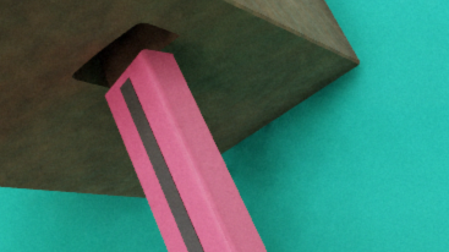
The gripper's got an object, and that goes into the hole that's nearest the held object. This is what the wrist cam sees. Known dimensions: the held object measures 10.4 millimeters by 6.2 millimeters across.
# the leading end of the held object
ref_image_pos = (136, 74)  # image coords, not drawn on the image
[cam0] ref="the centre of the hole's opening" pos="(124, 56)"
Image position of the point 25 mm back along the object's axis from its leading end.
(201, 222)
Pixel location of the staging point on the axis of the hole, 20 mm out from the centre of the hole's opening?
(176, 177)
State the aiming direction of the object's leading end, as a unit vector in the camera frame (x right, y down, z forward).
[-0.34, -0.77, 0.54]
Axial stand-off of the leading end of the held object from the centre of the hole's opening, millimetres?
2.7 mm
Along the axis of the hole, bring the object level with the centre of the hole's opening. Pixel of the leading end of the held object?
(130, 59)
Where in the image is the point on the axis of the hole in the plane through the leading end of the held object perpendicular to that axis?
(130, 71)
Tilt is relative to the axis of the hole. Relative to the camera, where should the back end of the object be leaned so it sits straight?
Away from the camera
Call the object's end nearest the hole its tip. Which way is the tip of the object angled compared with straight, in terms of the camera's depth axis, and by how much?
Away from the camera, 8°
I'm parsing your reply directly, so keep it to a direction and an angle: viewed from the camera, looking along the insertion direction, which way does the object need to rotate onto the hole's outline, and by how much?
clockwise 14°
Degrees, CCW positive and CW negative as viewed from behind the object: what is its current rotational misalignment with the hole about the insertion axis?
14°
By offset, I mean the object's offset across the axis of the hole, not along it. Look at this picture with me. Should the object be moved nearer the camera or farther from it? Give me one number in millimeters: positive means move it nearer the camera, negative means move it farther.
+1.6 mm
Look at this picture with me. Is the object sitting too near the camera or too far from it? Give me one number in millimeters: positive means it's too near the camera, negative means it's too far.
-1.6 mm
